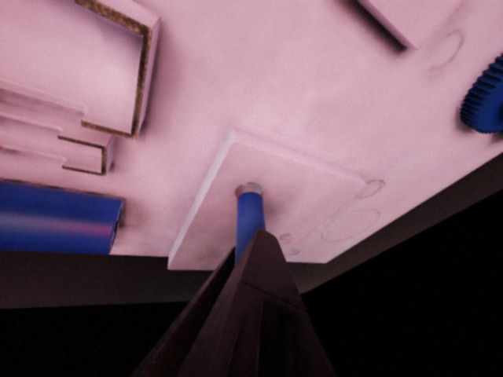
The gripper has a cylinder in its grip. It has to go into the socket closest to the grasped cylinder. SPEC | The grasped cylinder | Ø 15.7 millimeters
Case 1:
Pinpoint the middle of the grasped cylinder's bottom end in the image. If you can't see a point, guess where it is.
(250, 200)
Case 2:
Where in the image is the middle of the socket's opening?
(248, 191)
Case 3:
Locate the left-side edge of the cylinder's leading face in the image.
(237, 202)
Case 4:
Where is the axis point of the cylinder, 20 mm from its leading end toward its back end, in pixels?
(251, 229)
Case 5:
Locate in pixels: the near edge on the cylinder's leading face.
(248, 191)
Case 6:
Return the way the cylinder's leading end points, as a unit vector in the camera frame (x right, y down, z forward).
[-0.03, -0.70, 0.71]
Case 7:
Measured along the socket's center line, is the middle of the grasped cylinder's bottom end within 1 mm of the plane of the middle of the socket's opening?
No
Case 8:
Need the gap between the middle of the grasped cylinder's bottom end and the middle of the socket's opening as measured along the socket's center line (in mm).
7.2 mm
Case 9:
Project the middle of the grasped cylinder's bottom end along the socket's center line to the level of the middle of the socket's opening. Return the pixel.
(248, 191)
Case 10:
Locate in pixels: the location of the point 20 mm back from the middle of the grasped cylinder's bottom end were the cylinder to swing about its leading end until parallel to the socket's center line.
(256, 229)
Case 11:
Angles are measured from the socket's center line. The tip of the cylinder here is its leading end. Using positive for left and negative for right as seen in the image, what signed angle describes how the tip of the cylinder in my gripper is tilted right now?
-8°
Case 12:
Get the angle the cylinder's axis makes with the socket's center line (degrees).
10 degrees
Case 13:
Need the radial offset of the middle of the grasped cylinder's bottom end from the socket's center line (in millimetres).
0.4 mm
